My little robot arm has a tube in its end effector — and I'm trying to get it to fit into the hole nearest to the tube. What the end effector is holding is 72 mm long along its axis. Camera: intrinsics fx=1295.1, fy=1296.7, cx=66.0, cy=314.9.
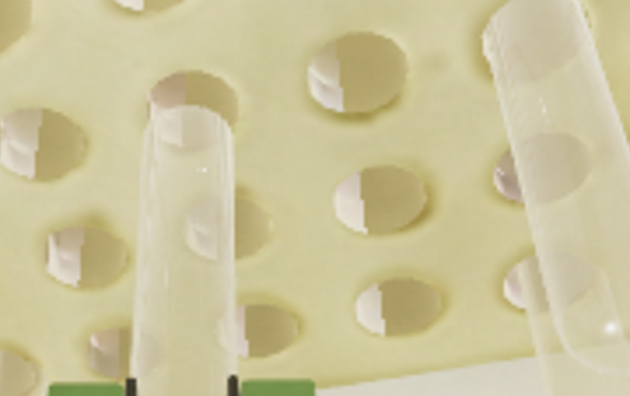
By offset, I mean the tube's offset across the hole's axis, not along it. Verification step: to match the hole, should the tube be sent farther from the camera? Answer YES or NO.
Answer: NO
